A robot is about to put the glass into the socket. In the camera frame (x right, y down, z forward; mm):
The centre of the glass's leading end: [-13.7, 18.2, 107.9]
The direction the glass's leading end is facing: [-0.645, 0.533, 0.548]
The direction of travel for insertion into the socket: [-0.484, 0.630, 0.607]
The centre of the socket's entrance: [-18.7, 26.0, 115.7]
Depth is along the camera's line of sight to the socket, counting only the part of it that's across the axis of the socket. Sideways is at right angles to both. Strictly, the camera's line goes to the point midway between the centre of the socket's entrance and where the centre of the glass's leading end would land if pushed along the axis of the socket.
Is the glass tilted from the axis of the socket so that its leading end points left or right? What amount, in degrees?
11° left

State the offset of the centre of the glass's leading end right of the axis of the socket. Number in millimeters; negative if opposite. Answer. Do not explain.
-1

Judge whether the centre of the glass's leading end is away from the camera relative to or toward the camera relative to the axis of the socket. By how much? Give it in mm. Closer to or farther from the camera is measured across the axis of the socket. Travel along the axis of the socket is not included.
1 mm toward
